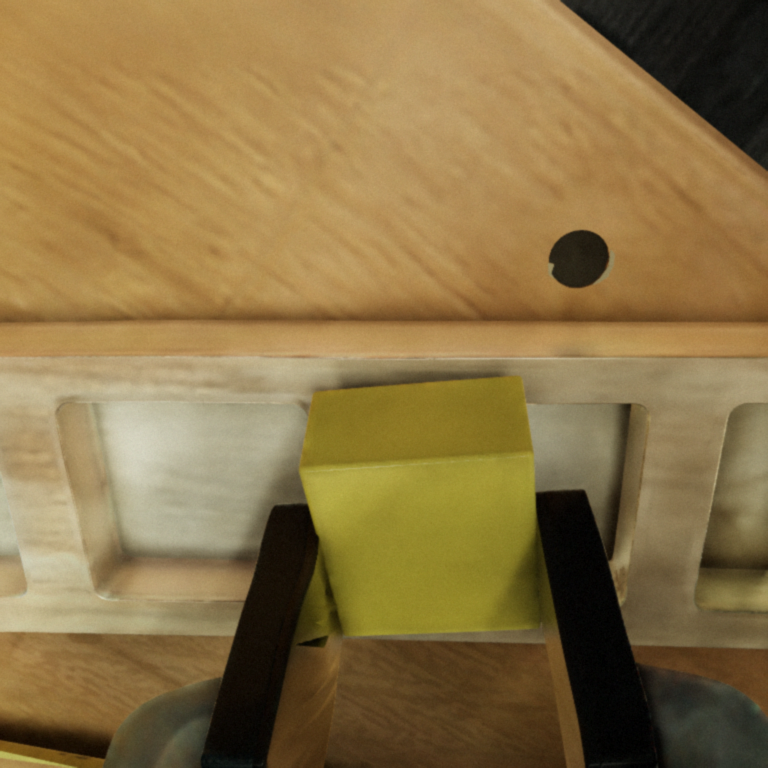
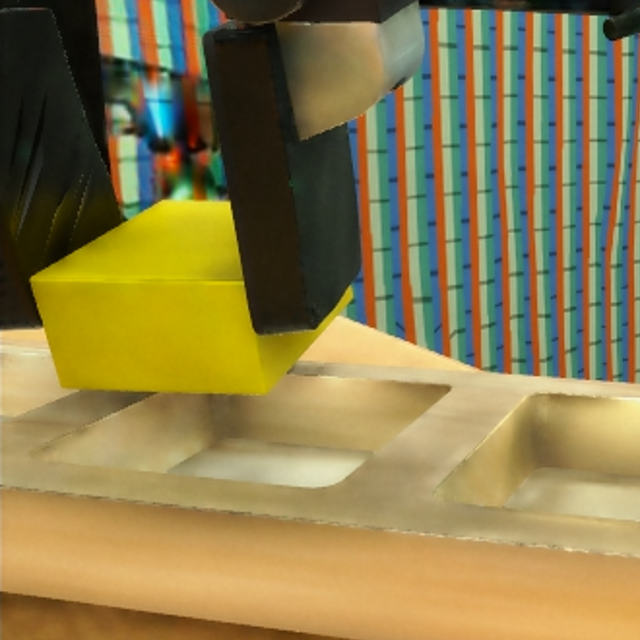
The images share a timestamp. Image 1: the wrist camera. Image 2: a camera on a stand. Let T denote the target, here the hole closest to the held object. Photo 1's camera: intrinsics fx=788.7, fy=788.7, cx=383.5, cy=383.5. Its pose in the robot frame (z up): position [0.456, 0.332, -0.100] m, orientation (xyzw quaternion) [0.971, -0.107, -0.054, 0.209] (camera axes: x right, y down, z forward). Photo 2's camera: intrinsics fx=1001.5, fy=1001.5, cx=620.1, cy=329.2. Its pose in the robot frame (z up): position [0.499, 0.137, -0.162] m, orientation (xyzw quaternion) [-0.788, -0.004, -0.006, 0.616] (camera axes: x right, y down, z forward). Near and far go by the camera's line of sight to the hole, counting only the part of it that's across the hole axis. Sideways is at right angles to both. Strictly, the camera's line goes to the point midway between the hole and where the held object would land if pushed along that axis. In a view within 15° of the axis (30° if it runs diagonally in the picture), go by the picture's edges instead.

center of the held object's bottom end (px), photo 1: (428, 471)
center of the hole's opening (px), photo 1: (509, 512)
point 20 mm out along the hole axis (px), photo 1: (521, 596)
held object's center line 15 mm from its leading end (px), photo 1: (427, 549)
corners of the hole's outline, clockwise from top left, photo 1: (381, 402), (650, 402), (624, 610), (388, 606)
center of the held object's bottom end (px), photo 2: (220, 340)
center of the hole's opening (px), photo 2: (261, 419)
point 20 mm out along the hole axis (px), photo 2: (249, 267)
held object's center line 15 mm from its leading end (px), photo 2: (199, 240)
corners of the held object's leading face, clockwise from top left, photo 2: (58, 391), (182, 295), (355, 298), (267, 397)
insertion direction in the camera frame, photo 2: [-0.01, 0.97, 0.24]
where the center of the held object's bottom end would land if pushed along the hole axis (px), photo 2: (224, 386)
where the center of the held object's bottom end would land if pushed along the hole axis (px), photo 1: (428, 448)
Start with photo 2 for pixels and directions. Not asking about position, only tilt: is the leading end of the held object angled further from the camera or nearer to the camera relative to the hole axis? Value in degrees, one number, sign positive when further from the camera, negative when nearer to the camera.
9
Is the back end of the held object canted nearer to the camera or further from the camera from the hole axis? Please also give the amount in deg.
nearer, 9°
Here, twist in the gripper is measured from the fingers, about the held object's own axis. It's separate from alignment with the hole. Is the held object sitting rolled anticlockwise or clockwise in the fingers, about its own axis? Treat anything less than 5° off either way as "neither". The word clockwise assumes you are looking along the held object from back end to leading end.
neither
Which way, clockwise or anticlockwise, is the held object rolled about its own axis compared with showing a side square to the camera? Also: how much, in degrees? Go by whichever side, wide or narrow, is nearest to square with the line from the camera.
clockwise, 30°
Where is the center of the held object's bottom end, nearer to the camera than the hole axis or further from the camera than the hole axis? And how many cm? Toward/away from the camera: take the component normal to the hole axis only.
further, 1.6 cm
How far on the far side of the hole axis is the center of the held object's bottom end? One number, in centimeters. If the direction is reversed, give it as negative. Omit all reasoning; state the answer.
1.6
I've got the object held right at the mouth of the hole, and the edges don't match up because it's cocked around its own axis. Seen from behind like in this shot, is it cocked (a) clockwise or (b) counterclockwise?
b
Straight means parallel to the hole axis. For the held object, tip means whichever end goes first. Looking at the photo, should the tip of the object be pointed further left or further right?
It should be pointed further left.
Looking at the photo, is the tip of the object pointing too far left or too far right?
It's pointing too far right.
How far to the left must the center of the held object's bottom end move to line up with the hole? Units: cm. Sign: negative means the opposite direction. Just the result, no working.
-0.4
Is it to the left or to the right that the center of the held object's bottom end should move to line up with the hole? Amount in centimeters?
right, 0.4 cm
